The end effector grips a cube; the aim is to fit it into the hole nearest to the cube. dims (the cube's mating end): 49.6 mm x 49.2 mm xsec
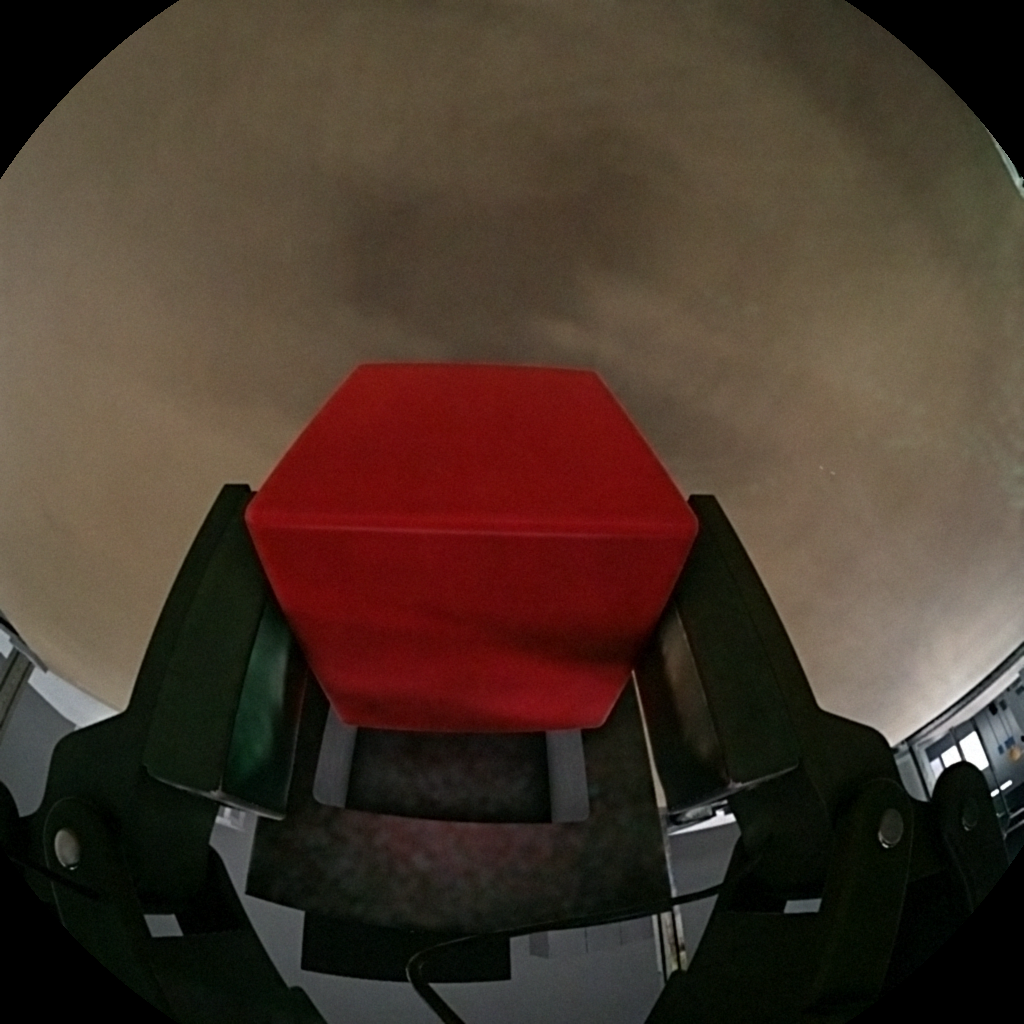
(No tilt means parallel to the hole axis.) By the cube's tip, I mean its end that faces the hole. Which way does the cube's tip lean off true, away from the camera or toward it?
Toward
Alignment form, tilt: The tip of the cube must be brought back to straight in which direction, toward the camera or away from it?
The tip must be brought back 2° away from the camera.
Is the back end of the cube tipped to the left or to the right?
left
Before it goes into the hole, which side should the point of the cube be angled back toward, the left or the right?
It should be angled back toward the left.
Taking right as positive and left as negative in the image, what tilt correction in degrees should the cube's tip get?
-5°
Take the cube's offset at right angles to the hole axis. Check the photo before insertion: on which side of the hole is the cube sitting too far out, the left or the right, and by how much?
The right, 1.3 mm
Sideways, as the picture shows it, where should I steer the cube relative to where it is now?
Further left
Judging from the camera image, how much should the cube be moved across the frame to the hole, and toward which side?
1.3 mm toward the left
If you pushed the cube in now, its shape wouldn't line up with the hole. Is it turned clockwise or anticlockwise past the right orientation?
It's turned anticlockwise past it.
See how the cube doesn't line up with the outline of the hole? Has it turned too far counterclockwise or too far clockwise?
counterclockwise
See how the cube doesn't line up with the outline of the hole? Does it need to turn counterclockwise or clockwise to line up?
clockwise
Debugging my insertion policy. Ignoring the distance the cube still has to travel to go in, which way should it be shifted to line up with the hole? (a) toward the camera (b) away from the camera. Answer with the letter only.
a
